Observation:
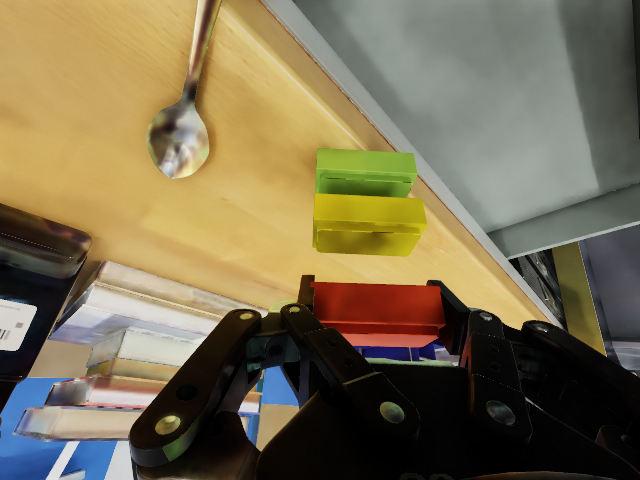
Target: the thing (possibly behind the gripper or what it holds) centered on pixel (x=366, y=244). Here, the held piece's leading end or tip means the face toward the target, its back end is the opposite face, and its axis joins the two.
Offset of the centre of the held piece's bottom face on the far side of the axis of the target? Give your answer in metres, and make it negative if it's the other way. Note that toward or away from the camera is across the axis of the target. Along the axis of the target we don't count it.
-0.0001
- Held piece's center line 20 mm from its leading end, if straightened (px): (371, 332)
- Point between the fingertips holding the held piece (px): (366, 289)
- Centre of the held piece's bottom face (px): (369, 294)
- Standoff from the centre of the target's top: 0.0315 m
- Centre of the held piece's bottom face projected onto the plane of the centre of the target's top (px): (366, 244)
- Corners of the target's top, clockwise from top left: (317, 229), (423, 234), (408, 257), (315, 252)
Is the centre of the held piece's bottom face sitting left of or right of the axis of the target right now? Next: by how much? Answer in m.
Right, 0.0003 m
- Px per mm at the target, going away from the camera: 0.9
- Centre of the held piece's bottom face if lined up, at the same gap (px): (369, 294)
